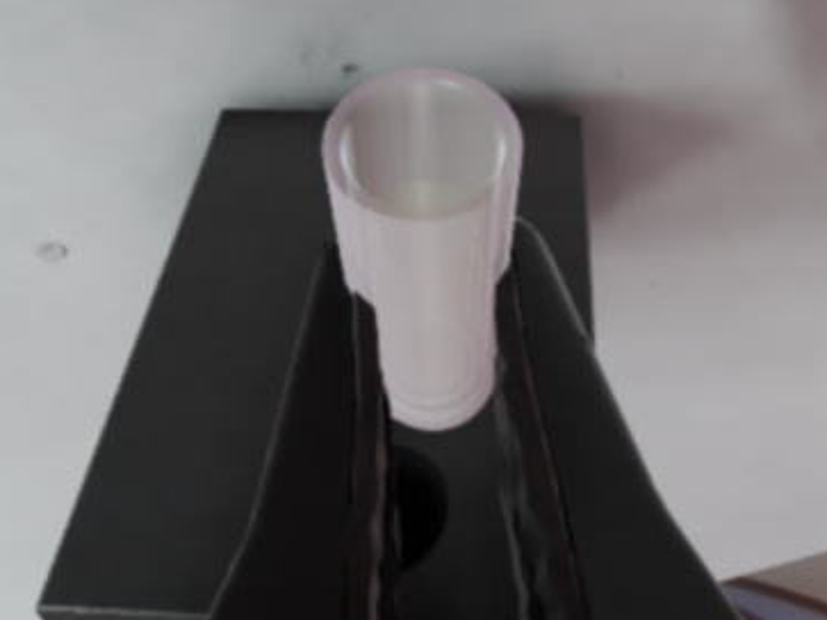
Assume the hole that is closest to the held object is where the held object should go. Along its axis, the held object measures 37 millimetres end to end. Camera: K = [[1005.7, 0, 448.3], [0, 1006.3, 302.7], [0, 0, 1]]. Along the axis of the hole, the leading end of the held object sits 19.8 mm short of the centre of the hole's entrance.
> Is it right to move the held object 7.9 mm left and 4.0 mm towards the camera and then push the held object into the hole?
Not yet. Swing the held object's back end 12 degrees away from the camera, pivoting on its leading end. Then make that move, and push it straight in.
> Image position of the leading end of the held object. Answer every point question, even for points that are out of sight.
(430, 365)
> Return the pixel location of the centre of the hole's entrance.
(372, 506)
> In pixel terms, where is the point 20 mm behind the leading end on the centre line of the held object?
(426, 262)
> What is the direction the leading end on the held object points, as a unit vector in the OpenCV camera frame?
[0.00, 0.52, 0.85]
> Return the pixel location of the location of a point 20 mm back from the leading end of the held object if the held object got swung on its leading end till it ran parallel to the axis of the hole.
(423, 226)
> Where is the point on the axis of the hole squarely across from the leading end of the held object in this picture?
(358, 402)
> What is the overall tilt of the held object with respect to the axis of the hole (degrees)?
12
